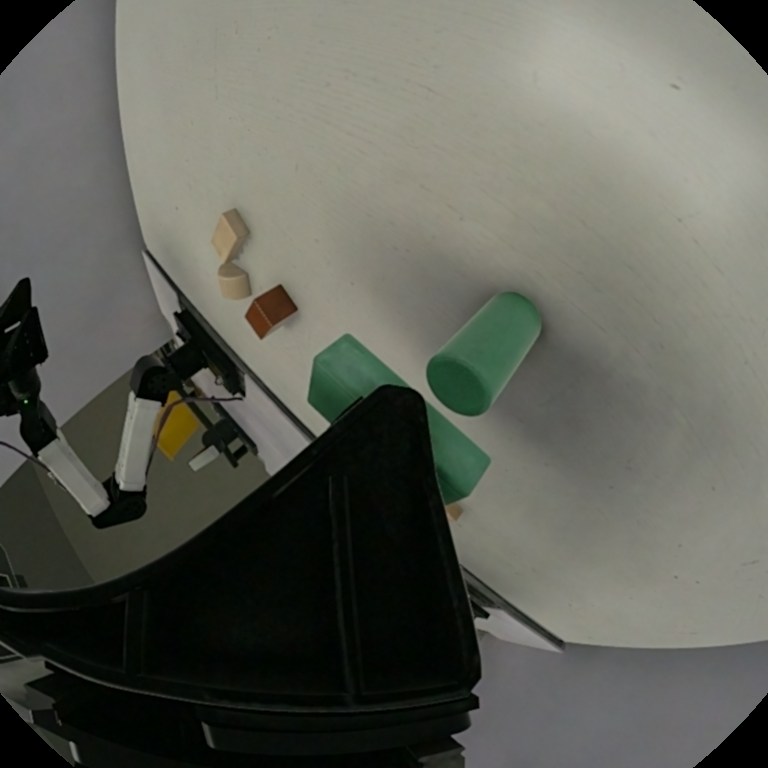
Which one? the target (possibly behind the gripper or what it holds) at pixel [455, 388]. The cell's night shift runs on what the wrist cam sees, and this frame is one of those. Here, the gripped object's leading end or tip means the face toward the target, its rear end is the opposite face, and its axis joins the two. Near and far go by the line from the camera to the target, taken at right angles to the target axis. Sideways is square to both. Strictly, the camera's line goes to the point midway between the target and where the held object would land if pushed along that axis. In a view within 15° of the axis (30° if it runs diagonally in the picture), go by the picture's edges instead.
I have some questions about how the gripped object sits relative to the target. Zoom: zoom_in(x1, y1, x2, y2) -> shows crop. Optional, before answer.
zoom_in(310, 280, 550, 520)
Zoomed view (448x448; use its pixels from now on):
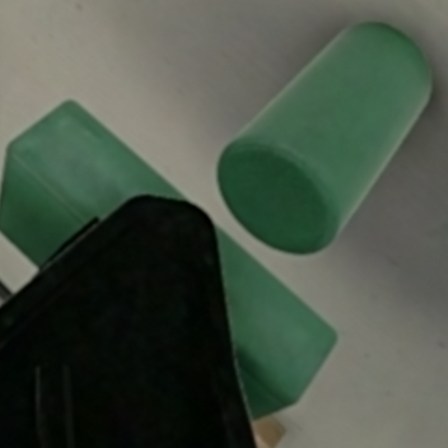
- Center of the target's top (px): (272, 202)
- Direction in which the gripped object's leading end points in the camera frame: [0.62, -0.58, 0.53]
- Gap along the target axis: 25.8 mm
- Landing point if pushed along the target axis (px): (252, 168)

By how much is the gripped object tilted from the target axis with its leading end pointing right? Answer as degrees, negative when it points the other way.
0

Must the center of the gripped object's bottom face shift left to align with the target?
No

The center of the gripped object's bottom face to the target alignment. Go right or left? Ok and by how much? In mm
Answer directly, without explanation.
7.7 mm right

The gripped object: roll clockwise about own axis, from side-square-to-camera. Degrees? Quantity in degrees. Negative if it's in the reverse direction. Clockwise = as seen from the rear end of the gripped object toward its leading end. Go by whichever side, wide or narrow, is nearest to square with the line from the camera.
-3

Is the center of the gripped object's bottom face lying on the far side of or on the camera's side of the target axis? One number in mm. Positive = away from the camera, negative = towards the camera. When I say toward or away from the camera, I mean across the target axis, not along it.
-4.0

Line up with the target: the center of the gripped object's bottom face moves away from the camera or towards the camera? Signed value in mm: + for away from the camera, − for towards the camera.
4.0
